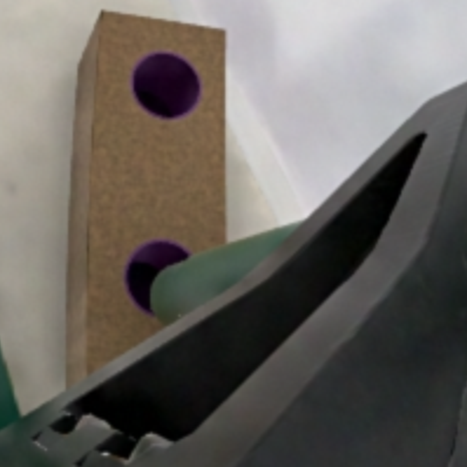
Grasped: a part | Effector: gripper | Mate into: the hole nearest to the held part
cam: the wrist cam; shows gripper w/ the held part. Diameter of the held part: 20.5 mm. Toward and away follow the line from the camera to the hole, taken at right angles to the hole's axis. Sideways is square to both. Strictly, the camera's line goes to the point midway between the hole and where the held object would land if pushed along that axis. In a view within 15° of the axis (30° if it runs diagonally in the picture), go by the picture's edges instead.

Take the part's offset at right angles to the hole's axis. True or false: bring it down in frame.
False
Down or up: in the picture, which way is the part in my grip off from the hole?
down
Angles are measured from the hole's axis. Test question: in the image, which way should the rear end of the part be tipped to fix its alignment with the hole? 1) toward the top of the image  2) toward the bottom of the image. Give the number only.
1
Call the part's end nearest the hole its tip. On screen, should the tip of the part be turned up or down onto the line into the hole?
down
